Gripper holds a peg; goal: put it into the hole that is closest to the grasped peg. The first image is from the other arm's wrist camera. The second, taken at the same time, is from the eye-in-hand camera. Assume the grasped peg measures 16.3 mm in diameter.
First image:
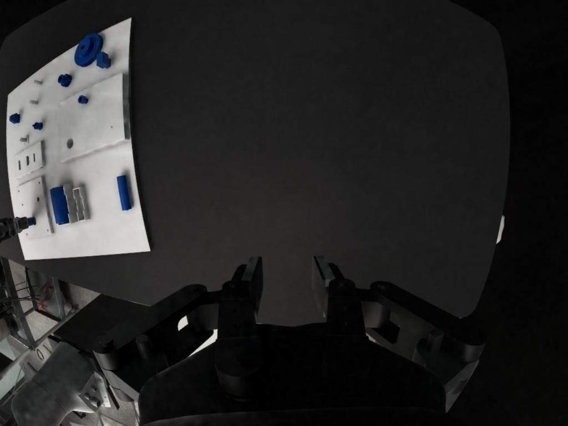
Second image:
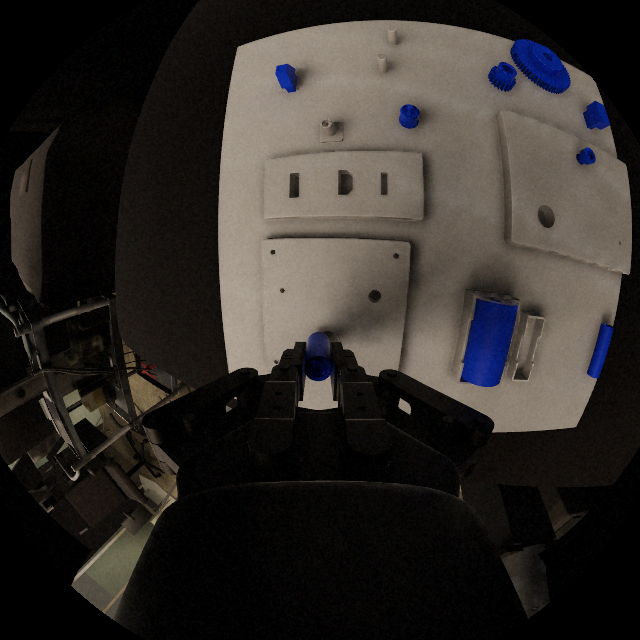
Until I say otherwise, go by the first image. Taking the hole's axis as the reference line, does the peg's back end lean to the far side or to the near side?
Near side

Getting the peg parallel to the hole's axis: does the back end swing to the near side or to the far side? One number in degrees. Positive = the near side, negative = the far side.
-15
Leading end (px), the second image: (318, 341)
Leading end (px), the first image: (31, 221)
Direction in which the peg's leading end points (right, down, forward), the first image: [-0.26, -0.10, 0.96]
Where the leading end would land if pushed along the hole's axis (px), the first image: (32, 221)
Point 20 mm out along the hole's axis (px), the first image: (26, 222)
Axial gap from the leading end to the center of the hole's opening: 3 mm

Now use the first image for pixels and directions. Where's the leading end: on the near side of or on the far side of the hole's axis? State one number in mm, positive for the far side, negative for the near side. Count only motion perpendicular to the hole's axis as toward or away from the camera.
7

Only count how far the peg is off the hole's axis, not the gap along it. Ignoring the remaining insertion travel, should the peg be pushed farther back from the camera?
No.
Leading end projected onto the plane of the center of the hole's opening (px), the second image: (319, 340)
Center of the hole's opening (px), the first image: (34, 220)
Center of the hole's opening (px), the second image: (328, 342)
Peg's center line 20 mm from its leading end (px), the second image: (318, 351)
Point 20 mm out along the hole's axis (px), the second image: (321, 352)

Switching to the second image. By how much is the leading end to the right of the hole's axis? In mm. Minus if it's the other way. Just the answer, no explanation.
-7

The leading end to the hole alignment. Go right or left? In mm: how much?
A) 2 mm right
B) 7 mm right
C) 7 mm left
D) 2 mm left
B
